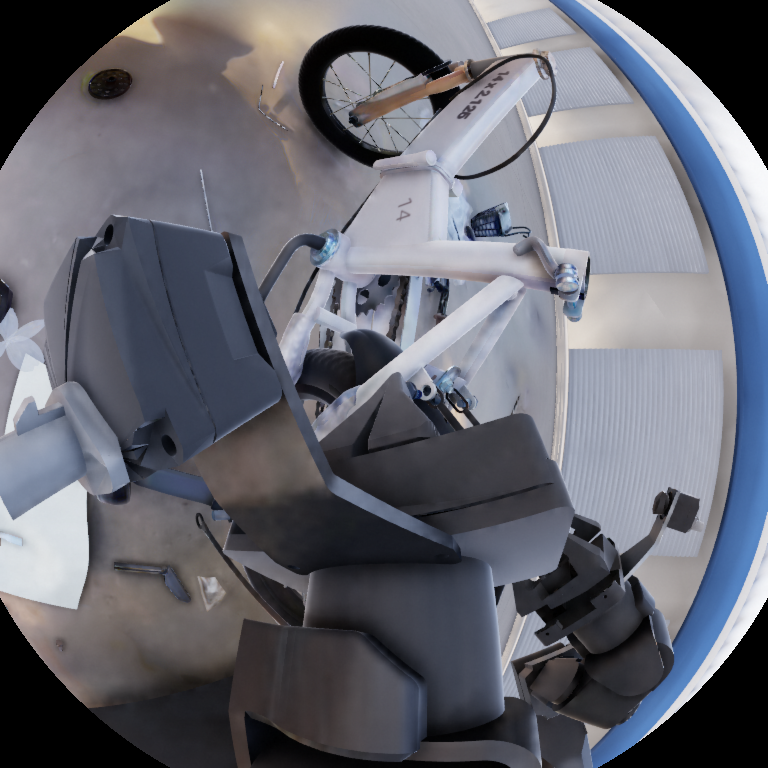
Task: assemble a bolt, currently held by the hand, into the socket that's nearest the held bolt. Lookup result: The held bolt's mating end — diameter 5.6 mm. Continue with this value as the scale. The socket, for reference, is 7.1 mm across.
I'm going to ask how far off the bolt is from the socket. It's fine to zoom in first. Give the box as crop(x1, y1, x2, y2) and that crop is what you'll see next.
crop(370, 340, 470, 440)
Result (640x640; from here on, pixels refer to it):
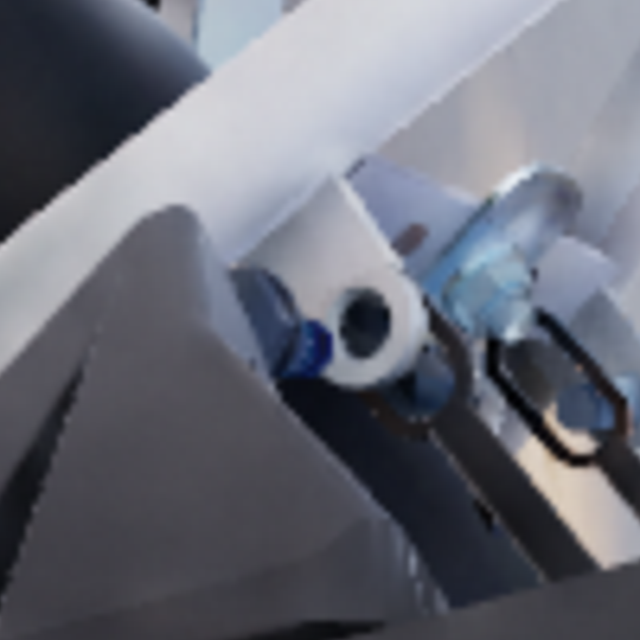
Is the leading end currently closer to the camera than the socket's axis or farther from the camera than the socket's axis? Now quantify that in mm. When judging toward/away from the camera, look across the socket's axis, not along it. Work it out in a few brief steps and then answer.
Leading end at (306, 348), socket at (357, 324)
Gap along the axis ≈ 2.9 mm
Pushed straight in, it lands at (321, 352)
Its miss has a component of 27.8 px farther from the camera
Scale that way ≈ 8.91 px/mm
Offset = 27.8 / 8.91 = 3.1 mm
Final answer: Farther, 3.1 mm
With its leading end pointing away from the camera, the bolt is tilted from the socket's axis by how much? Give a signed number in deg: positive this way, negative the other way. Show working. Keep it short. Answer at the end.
If it were straight, the bolt would be seen about 31° from end-on
It's seen about 21° from end-on
Its tail end leans 31 - 21 = 10° closer to the camera, so its leading end points farther from the camera
Final answer: +10
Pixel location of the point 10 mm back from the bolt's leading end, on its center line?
(268, 339)
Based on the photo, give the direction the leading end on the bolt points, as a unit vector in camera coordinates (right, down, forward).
[0.45, 0.12, 0.89]
